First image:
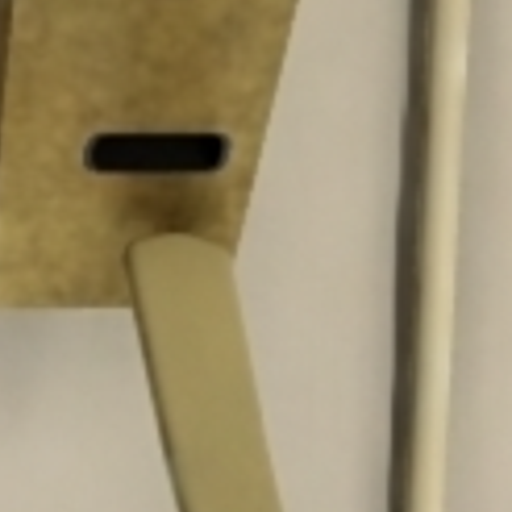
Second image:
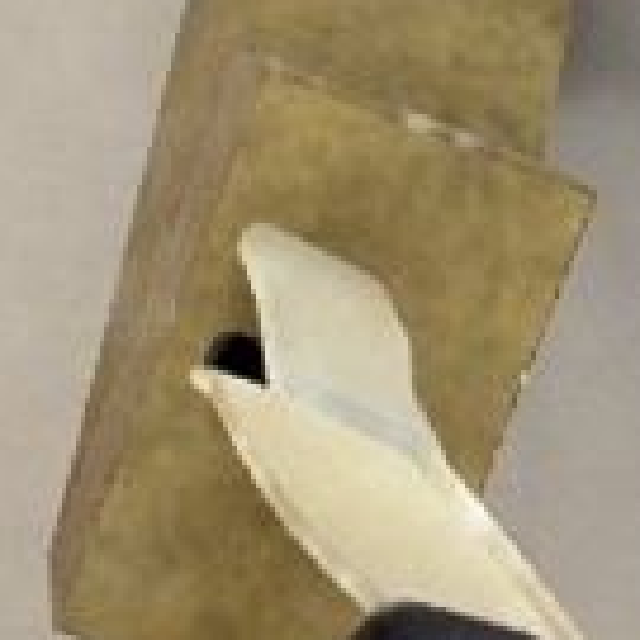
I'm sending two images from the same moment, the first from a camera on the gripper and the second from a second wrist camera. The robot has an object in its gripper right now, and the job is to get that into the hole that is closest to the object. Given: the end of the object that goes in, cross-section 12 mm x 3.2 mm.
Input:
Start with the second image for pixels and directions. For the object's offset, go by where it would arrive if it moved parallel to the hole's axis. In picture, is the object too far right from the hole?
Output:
Yes

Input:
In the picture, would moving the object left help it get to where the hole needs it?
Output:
Yes

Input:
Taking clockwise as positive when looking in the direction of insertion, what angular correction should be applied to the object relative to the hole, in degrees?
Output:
-6°

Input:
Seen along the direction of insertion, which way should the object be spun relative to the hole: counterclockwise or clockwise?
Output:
It should be spun counterclockwise.

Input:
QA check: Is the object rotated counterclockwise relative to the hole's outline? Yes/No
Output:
No

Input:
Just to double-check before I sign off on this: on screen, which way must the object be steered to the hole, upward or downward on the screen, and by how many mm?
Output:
Downward, 9.9 mm

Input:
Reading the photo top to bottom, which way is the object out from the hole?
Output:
Toward the top
